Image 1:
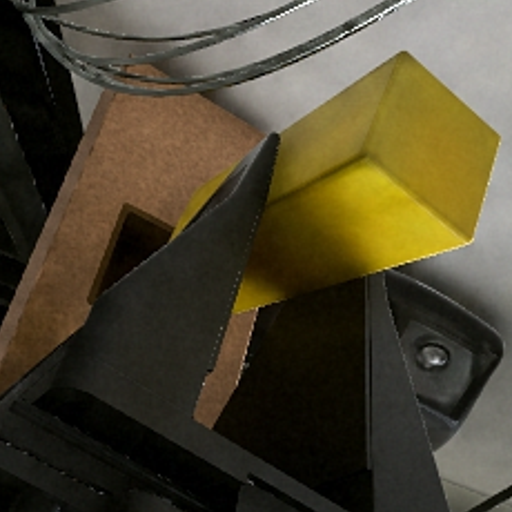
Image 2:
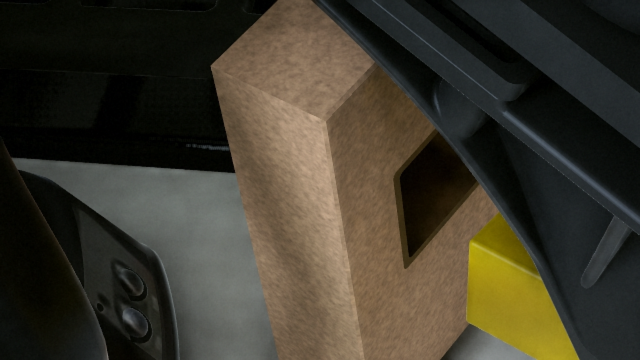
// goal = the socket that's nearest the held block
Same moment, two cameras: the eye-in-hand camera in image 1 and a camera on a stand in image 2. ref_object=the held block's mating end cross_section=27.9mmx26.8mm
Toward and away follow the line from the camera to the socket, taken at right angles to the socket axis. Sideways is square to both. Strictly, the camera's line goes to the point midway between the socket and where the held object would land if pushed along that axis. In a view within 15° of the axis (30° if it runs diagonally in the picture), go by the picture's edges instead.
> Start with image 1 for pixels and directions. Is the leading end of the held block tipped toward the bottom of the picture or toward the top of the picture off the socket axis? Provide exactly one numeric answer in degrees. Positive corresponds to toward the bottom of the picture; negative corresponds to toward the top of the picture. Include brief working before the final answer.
Leading end at [214, 251]
50 mm back along its center line: [326, 198]
If it were straight, that would be at [323, 196]
The difference has a component of 3.3 px toward the bottom of the picture
At about 4.49 px/mm, that's 3.3 / 4.49 = 0.7 mm
Its rear end leans asin(0.7 / 50) = 1° that way, so its leading end points toward the top of the picture
=> -1
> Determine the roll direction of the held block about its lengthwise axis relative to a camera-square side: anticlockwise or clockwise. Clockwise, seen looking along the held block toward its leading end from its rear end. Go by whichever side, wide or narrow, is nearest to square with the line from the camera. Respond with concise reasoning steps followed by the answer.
Across its leading end, its midline runs from [175, 225] to [251, 277]
Square to the camera, that would run from [193, 208] to [234, 295]
So it's rolled about 34° anticlockwise
=> Anticlockwise
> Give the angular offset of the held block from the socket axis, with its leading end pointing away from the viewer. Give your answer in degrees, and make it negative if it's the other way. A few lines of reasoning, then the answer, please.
If it were straight, the held block would be seen about 33° from end-on
It's seen about 33° from end-on
Its rear end leans 33 - 33 = 0°
=> 0
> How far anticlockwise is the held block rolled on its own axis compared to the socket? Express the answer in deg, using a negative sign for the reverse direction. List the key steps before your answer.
Across its leading end, its midline runs from [175, 225] to [251, 277]
Matched to the socket, that would run from [173, 230] to [253, 272]
So it's rolled about 8° clockwise
=> -8
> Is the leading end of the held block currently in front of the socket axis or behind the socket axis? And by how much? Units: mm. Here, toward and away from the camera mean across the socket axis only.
Behind, 9.4 mm
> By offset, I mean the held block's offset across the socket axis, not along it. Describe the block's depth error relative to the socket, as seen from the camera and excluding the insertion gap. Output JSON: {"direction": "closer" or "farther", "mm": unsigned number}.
{"direction": "farther", "mm": 9.4}
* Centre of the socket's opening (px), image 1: [157, 275]
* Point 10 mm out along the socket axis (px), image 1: [171, 268]
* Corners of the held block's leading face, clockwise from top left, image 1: [194, 188], [266, 241], [234, 316], [156, 263]
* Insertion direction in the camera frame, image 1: [-0.43, 0.23, 0.87]
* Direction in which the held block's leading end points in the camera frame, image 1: [-0.45, 0.22, 0.87]
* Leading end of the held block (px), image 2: [500, 247]
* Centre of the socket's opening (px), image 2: [443, 174]
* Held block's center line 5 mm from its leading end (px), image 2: [518, 256]
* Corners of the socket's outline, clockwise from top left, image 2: [478, 87], [483, 173], [409, 259], [399, 175]
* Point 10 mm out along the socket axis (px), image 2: [479, 191]
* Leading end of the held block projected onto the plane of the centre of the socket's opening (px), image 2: [427, 211]
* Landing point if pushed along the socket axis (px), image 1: [182, 267]
